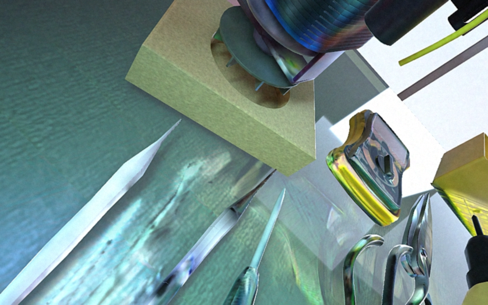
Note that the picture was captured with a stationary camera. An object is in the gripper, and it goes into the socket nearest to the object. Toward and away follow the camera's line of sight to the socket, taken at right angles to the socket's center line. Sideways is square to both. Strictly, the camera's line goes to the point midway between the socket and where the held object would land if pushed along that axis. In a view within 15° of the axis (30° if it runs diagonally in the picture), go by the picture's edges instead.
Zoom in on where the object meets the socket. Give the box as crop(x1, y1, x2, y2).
crop(160, 0, 340, 180)
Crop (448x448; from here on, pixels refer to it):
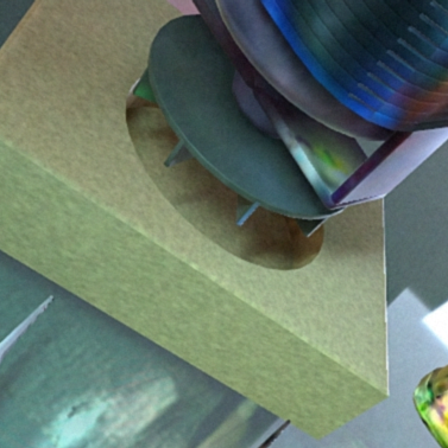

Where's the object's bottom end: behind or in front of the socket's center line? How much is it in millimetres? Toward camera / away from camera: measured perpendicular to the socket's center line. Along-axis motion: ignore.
Behind, 5 mm

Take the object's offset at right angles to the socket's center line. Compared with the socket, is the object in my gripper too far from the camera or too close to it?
It's too far from the camera.

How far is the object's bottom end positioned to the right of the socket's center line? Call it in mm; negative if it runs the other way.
-3

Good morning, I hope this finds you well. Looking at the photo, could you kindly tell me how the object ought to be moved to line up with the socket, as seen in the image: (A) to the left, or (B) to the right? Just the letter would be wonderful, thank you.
B

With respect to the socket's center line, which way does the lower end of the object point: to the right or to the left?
Right

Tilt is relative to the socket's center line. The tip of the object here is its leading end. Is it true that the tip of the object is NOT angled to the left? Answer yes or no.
yes

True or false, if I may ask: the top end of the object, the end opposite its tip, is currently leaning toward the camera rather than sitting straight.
True

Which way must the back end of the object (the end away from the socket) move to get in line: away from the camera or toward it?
Away from the camera

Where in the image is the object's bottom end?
(243, 137)

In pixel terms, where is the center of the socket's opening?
(232, 168)

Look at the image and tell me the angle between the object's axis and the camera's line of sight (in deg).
57.2°

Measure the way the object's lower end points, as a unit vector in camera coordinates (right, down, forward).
[-0.51, 0.44, 0.74]

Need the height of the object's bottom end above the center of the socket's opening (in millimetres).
6 mm

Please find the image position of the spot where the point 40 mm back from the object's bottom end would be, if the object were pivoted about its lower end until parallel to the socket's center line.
(348, 19)

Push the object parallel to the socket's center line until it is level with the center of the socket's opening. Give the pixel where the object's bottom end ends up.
(228, 153)
